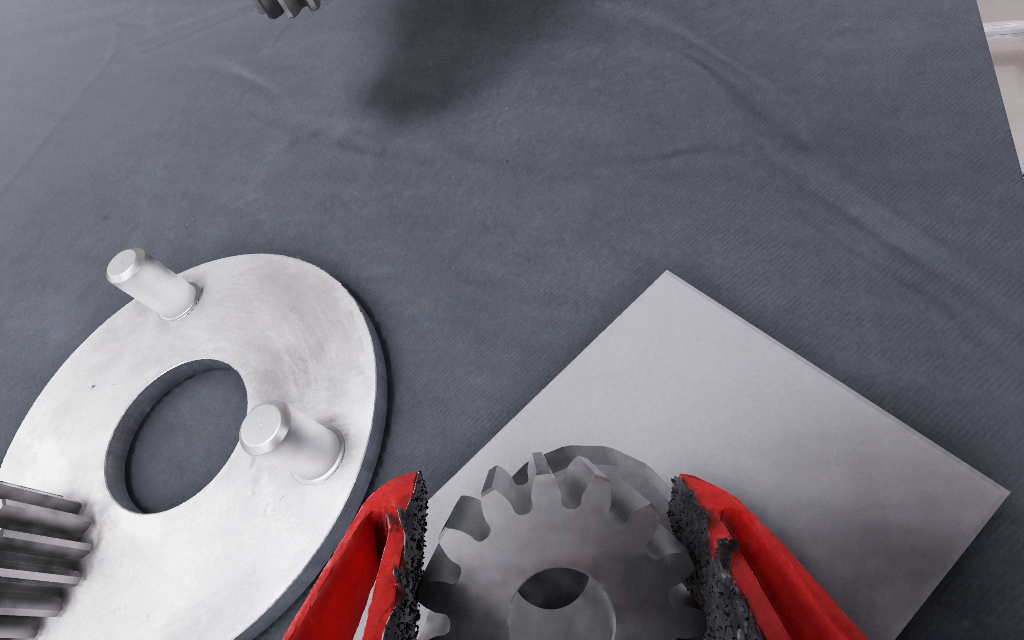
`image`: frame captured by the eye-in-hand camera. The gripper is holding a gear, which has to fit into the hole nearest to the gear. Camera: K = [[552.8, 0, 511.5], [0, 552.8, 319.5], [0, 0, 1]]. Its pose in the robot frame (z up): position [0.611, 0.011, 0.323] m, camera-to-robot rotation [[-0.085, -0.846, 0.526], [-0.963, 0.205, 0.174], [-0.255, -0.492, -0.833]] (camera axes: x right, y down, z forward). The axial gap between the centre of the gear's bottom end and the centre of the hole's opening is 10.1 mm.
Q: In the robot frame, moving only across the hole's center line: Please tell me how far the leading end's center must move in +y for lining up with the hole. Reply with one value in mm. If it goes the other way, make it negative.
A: -5.3
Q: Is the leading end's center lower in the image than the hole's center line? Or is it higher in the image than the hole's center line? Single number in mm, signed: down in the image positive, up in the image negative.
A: 3.7
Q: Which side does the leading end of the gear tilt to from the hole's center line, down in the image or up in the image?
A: up
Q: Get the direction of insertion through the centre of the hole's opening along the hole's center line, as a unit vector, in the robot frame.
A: [0.00, 0.00, -1.00]
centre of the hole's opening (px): (583, 552)
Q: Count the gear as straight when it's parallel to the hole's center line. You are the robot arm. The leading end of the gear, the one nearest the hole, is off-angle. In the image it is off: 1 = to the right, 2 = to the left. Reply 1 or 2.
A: 2
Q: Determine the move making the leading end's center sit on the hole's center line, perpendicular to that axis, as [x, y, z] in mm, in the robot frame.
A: [3.2, -5.3, 0.0]
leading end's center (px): (550, 566)
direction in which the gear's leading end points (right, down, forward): [0.01, 0.13, 0.99]
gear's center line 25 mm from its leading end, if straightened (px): (517, 546)
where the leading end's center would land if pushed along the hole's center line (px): (559, 572)
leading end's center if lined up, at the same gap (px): (575, 544)
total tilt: 27°
